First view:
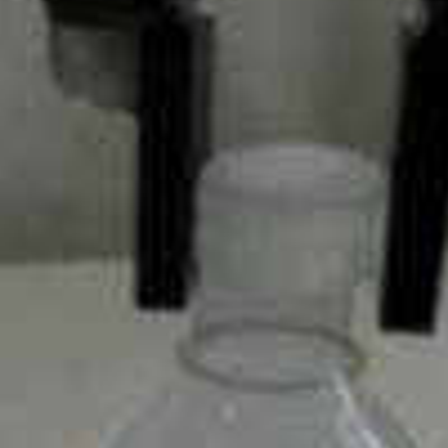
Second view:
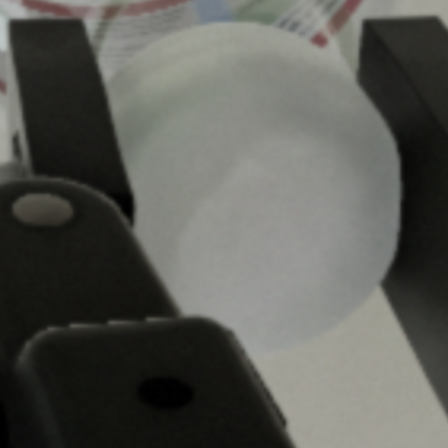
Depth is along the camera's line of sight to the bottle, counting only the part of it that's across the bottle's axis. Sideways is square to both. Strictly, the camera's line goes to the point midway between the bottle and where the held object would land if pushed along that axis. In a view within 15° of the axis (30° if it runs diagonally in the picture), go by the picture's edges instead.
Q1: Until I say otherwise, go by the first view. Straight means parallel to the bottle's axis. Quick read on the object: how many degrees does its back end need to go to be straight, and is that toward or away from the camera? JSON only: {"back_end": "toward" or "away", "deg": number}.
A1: {"back_end": "away", "deg": 10}
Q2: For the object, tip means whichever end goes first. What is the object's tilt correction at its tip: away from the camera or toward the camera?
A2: The tip needs 10° toward the camera.
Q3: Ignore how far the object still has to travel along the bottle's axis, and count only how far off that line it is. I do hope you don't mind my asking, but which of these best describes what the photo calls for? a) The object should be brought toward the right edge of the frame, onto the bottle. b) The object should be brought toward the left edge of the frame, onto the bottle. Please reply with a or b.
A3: b
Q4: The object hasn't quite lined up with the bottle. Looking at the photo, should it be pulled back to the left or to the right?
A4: It should be pulled back to the left.
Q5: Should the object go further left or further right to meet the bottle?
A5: left
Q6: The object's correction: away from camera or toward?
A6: Toward the camera.
